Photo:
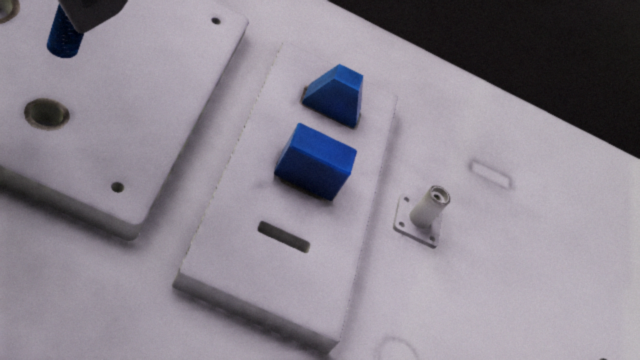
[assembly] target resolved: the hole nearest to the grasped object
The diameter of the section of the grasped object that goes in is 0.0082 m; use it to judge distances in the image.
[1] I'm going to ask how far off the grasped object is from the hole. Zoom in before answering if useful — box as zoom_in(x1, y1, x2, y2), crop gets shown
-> zoom_in(0, 0, 170, 170)
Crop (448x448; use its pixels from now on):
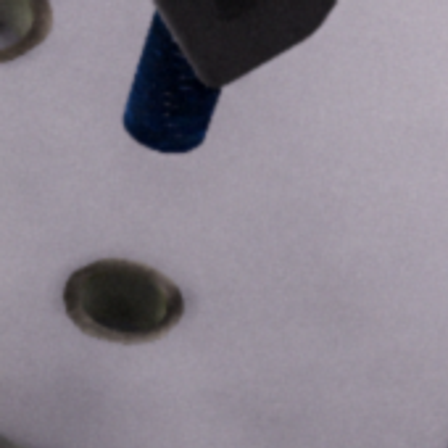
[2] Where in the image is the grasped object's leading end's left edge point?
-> (121, 114)
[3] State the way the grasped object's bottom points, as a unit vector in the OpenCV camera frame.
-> [-0.46, 0.60, 0.65]
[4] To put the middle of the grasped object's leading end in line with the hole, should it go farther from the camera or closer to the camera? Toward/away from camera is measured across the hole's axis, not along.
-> farther
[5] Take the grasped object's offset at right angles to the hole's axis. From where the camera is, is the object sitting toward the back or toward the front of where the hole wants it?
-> front
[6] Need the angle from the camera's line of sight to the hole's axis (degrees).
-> 42.1°
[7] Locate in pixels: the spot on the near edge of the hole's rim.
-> (117, 331)
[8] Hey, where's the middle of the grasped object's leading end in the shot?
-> (163, 126)
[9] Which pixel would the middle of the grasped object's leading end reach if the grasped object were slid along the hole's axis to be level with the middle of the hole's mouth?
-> (127, 312)
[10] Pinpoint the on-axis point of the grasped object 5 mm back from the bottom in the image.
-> (175, 90)
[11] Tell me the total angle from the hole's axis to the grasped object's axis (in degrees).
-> 5.3°
